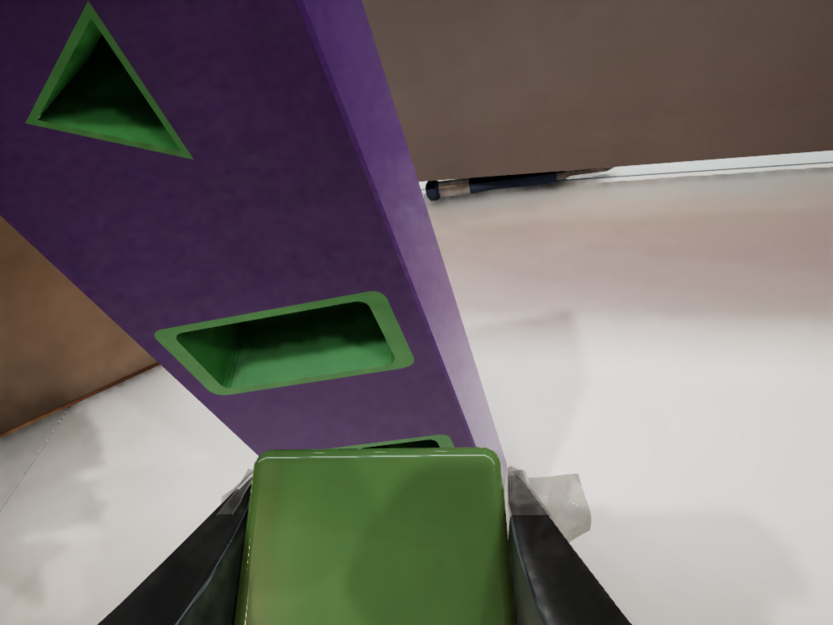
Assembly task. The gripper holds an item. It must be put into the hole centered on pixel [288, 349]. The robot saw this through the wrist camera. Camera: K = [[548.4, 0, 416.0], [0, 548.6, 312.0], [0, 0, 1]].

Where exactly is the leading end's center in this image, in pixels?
[381, 458]
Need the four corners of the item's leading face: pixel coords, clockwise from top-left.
[255, 447], [498, 444], [486, 468], [283, 470]
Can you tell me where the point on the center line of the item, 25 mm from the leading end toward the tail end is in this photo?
[378, 604]
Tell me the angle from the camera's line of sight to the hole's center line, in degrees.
55°
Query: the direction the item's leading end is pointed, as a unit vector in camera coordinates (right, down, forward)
[-0.01, -0.89, 0.45]
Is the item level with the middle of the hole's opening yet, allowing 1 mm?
No
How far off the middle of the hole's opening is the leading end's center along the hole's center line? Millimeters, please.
28.9 mm
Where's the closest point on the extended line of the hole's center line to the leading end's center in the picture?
[267, 466]
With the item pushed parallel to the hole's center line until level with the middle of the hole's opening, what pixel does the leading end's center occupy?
[386, 340]
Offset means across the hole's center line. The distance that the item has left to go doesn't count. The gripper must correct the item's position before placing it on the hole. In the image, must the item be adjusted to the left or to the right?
To the left
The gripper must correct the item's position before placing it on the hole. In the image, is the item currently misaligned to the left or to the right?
To the right
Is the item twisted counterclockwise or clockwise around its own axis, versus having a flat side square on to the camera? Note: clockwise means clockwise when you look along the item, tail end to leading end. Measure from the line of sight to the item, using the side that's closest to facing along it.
Counterclockwise
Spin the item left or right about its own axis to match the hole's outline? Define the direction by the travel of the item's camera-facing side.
Left
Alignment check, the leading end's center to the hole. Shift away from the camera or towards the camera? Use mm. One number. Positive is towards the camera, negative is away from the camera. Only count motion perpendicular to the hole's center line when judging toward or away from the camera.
-7.5
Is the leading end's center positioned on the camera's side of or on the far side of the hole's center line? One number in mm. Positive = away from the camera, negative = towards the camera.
-7.5
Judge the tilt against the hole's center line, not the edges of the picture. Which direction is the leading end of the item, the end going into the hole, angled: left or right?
left
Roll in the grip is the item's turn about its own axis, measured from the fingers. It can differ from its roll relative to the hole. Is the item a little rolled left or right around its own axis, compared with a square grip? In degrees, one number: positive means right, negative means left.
+2
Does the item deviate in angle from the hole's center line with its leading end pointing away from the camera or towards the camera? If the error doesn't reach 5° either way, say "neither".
Towards
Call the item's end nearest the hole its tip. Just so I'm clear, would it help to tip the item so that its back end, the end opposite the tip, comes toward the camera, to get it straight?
Yes
